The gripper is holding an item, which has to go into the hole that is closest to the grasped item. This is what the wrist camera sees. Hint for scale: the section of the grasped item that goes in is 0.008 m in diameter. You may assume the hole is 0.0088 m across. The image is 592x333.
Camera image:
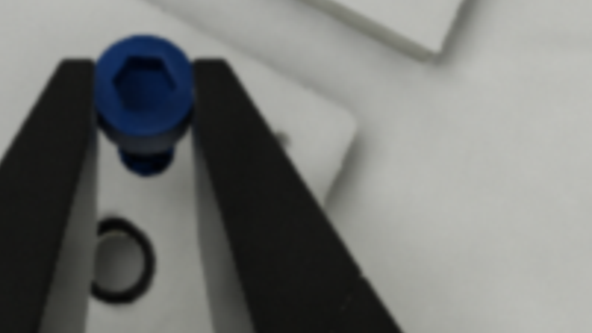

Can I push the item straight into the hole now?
Not yet. Swing the item's rear end 8° toward the bottom of the picture, pivoting on its leading end. Move the item 5.1 mm left and 14.2 mm toward the bottom of the picture. Then guide it straight in.
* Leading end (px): x=146, y=149
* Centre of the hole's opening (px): x=115, y=261
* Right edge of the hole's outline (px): x=144, y=261
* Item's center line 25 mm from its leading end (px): x=143, y=91
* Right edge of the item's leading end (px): x=175, y=149
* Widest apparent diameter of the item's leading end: 57 px
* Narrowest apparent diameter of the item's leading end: 56 px
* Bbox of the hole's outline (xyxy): [87, 231, 143, 291]
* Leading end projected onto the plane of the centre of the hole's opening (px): x=146, y=166
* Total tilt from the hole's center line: 8°
